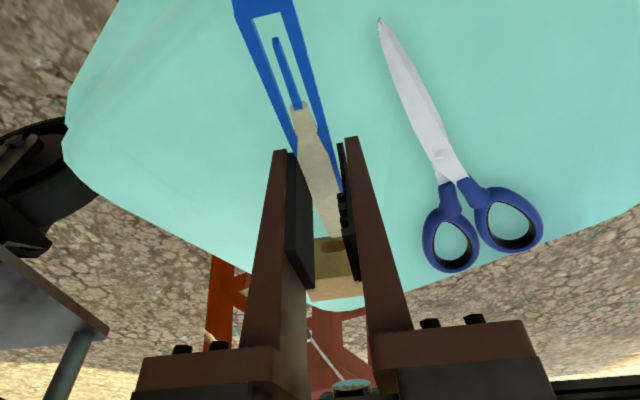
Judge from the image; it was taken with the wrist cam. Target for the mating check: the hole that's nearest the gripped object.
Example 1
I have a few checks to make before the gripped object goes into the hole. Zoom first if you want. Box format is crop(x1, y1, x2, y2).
crop(290, 170, 390, 270)
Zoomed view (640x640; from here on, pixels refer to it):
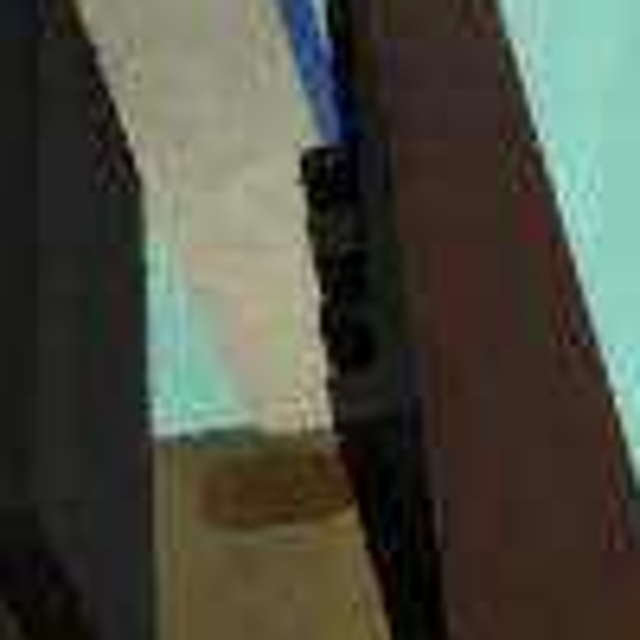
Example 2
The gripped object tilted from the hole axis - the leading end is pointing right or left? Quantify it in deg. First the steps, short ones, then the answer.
Leading end at (331, 406)
50 mm back along its center line: (227, 112)
If it were straight, that would be at (298, 39)
The difference has a component of 78.5 px left
At about 16.99 px/mm, that's 78.5 / 16.99 = 4.6 mm
Its tail end leans asin(4.6 / 50) = 5° that way, so its leading end points right
Answer: right, 5°
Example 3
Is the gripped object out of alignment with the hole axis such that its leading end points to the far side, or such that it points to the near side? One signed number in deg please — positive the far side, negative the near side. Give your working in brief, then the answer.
Leading end at (331, 406)
50 mm back along its center line: (227, 112)
If it were straight, that would be at (298, 39)
The difference has a component of 60.4 px to the near side
At about 13.99 px/mm, that's 60.4 / 13.99 = 4.3 mm
Its tail end leans asin(4.3 / 50) = 5° that way, so its leading end points to the far side
Answer: 5
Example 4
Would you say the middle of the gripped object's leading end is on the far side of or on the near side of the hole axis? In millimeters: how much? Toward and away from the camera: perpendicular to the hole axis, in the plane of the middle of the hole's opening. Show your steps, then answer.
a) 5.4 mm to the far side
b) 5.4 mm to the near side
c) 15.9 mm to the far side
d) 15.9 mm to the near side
Leading end at (331, 406), hole at (281, 489)
Gap along the axis ≈ 2.6 mm
Pushed straight in, it lands at (332, 420)
Its miss has a component of 62.8 px to the far side
Scale that way ≈ 11.55 px/mm
Offset = 62.8 / 11.55 = 5.4 mm
Answer: a
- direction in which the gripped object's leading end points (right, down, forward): [0.18, 0.43, 0.88]
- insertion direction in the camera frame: [0.09, 0.52, 0.85]
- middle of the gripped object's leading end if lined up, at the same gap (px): (279, 475)
